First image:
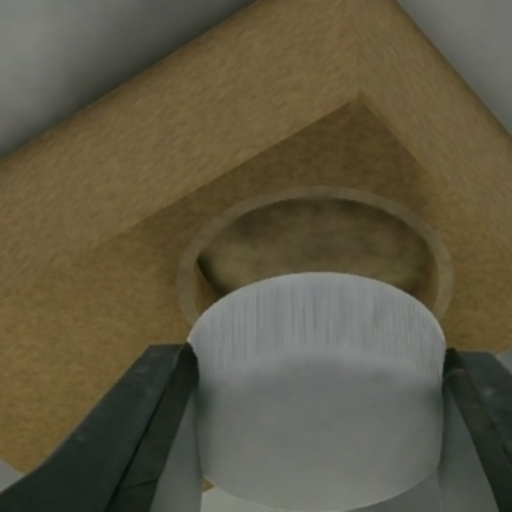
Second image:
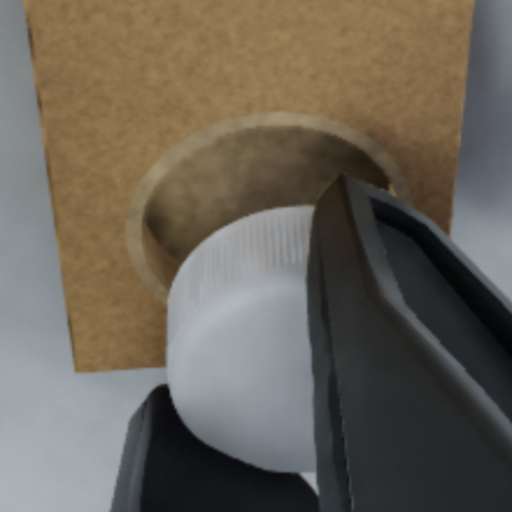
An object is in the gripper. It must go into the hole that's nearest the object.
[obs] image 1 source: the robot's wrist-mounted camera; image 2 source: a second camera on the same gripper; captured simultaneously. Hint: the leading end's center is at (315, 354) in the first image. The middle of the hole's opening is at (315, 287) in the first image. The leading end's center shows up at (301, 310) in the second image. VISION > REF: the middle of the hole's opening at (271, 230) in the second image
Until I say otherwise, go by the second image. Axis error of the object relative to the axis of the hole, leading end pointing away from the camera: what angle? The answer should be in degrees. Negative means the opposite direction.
2
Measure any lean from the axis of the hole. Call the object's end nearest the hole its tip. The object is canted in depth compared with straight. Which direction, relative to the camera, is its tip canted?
Away from the camera
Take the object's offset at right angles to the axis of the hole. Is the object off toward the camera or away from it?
away
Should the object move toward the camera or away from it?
toward
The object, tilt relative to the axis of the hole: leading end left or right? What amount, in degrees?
Right, 3°
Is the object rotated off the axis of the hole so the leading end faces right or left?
Right
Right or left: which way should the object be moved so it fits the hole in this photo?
left
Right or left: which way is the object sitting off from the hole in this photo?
right
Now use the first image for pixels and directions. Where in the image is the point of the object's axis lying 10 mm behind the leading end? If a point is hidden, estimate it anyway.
(318, 434)
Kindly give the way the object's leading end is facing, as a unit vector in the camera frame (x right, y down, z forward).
[-0.03, -0.68, 0.74]
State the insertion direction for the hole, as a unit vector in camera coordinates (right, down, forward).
[-0.03, -0.63, 0.78]
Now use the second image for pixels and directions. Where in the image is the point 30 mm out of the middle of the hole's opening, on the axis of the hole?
(299, 428)
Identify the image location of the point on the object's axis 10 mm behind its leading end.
(306, 375)
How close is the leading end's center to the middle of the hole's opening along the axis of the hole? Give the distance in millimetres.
12.1 mm
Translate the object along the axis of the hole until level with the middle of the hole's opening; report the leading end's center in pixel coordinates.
(290, 237)
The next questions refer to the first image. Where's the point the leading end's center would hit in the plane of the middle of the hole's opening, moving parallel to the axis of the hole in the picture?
(313, 273)
